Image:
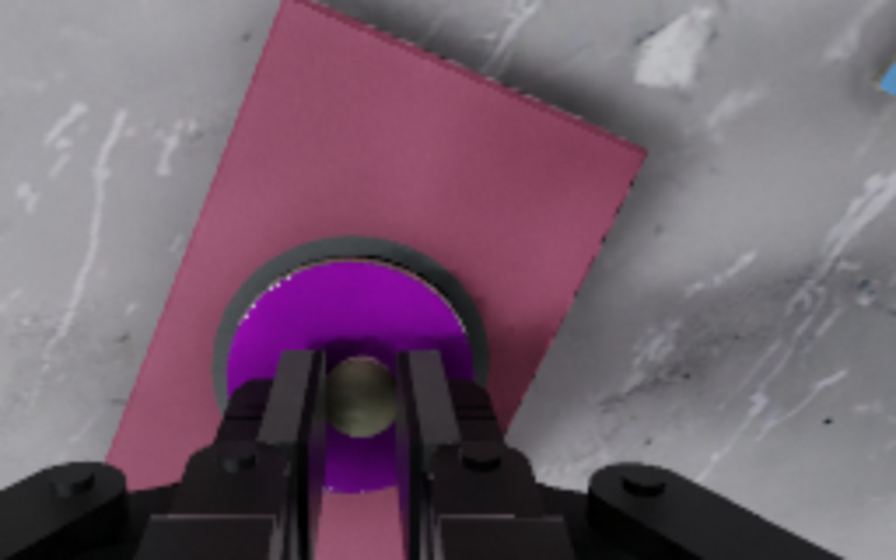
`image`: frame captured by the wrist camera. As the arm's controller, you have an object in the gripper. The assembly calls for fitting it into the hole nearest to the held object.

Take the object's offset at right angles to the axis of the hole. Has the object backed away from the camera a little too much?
No
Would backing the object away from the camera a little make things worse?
No
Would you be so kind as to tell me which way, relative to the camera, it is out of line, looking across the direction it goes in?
Toward the camera
